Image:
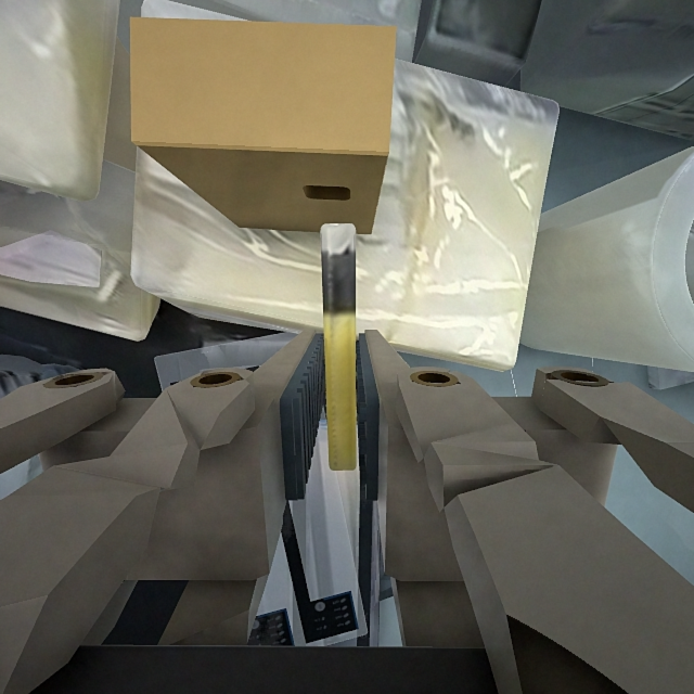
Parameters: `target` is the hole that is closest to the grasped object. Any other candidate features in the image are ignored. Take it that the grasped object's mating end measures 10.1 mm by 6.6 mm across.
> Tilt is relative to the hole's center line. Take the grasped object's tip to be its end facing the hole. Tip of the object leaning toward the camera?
Yes
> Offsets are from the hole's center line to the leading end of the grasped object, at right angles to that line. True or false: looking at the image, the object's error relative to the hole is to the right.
True
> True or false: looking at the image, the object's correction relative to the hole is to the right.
False
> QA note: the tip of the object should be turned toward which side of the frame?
Right
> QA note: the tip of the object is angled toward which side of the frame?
Left
